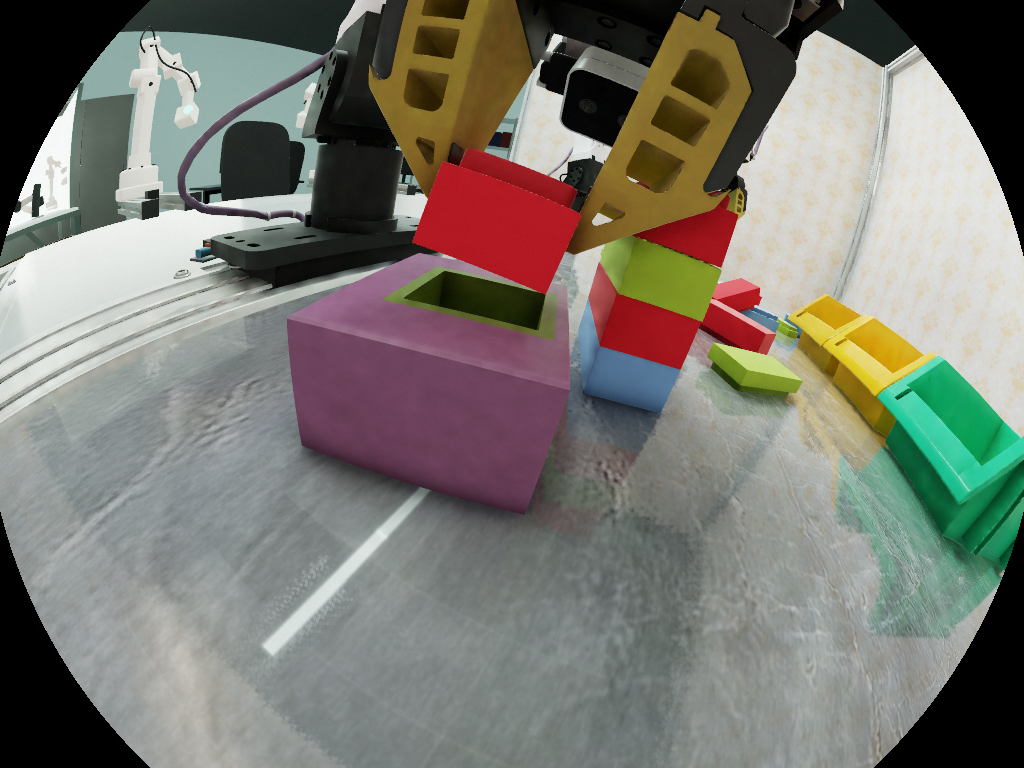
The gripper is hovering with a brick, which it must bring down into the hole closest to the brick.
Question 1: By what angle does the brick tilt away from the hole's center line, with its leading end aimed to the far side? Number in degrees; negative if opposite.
-4

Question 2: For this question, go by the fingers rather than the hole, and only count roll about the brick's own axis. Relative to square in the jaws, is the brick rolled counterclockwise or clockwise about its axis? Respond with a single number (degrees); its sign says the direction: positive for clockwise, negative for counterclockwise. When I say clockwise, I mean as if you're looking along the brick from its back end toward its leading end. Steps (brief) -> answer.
Across its leading end, its midline runs from (431, 239) to (544, 284)
Square in the fingers, that would run from (433, 239) to (544, 285)
So it's rolled about 6° counterclockwise
Answer: -6

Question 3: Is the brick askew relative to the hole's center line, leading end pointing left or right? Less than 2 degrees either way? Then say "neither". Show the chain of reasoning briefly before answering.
Leading end at (487, 260)
20 mm back along its center line: (517, 188)
If it were straight, that would be at (503, 184)
The difference has a component of 14.5 px right
At about 4.09 px/mm, that's 14.5 / 4.09 = 3.5 mm
Its back end leans asin(3.5 / 20) = 10° that way, so its leading end points left
Answer: left

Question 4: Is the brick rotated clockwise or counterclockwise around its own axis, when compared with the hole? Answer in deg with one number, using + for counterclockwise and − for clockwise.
3

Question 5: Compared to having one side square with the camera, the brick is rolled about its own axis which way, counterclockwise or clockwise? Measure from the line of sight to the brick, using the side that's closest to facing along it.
clockwise

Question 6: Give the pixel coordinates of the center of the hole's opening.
(483, 294)

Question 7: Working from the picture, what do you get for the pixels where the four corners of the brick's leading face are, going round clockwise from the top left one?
(411, 242), (445, 237), (543, 276), (545, 295)

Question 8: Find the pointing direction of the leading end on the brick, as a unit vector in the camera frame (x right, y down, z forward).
[-0.38, 0.83, 0.40]

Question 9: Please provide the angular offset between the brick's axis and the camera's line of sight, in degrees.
83 degrees

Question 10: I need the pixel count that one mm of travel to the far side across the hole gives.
1.1

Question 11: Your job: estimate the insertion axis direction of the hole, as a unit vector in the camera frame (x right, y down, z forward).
[-0.21, 0.84, 0.50]

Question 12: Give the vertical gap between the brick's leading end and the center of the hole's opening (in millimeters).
9.3 mm

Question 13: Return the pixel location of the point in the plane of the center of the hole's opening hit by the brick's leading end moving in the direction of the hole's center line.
(480, 294)

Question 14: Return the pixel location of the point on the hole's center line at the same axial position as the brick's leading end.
(490, 261)
